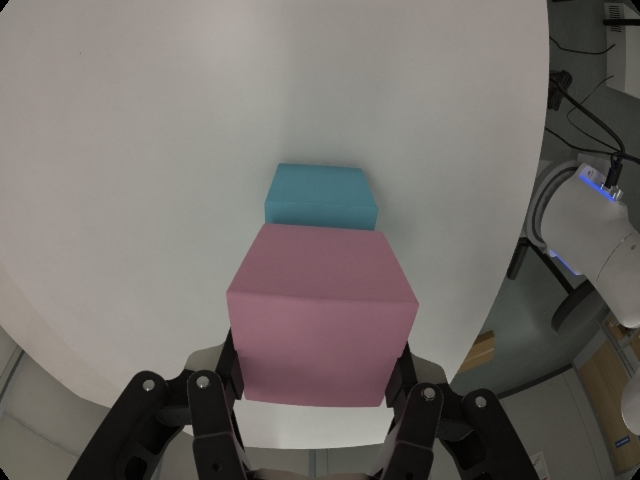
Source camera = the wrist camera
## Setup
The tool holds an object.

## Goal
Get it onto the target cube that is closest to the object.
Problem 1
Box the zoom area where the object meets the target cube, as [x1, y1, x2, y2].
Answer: [190, 120, 510, 440]
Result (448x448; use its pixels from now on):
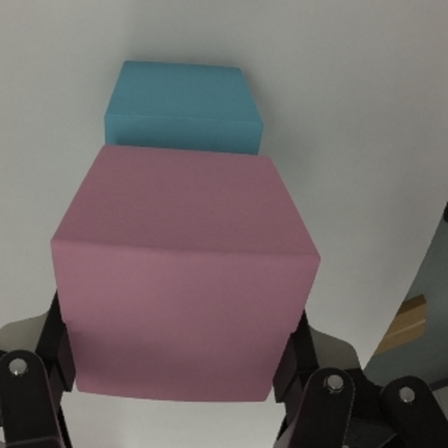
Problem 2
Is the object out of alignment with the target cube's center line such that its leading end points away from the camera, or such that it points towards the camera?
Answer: away
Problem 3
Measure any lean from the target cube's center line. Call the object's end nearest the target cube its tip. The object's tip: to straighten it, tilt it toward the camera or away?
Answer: Toward, by 12°.
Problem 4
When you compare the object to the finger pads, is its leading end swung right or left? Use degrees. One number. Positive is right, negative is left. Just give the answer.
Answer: -1
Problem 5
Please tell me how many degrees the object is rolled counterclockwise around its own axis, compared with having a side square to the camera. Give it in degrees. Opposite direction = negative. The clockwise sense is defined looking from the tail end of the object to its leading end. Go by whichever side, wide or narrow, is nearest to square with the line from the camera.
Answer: -3
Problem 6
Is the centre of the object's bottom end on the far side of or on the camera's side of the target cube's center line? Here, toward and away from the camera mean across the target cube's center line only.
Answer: far side
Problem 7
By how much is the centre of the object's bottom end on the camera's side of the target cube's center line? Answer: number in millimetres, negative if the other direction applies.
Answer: -6.4
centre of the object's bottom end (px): (181, 221)
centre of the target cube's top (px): (179, 184)
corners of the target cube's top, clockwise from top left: (102, 114), (265, 124), (239, 237), (109, 231)
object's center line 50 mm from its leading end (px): (179, 316)
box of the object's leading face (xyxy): [102, 143, 271, 284]
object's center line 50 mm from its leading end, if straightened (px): (183, 336)
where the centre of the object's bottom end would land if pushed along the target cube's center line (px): (180, 196)
